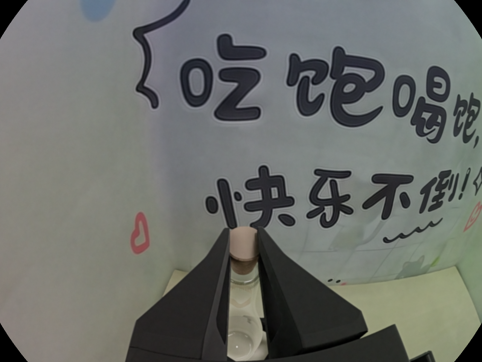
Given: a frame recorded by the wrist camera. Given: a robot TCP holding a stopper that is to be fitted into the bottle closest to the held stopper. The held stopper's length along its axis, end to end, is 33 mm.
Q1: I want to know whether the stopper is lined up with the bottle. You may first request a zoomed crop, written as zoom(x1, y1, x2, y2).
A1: zoom(190, 200, 290, 300)
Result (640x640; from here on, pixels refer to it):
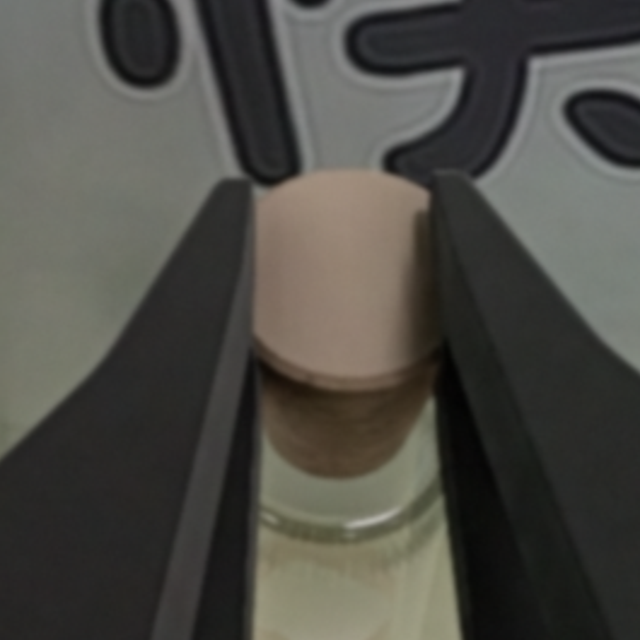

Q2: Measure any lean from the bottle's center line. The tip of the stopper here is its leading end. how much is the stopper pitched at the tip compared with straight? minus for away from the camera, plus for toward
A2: -12°

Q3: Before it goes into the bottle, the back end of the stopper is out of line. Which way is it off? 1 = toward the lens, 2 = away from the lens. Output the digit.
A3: 1

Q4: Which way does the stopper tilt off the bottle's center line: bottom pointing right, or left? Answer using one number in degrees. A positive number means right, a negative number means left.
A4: -1

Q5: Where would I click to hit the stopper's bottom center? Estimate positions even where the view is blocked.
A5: [336, 412]

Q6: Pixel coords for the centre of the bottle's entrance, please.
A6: [333, 433]

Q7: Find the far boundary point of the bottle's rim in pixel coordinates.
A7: [338, 356]

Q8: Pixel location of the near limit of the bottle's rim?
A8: [328, 516]

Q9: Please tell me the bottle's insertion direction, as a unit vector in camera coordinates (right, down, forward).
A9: [-0.03, 0.86, 0.51]

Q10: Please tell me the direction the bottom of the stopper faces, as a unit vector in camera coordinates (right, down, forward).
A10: [-0.03, 0.73, 0.68]

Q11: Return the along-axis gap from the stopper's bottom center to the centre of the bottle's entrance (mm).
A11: 2.9

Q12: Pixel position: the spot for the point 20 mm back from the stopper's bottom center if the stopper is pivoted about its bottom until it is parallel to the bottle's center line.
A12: [343, 299]

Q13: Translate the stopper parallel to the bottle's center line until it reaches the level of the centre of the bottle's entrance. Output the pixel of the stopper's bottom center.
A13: [335, 427]

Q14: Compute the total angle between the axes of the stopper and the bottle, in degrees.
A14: 12
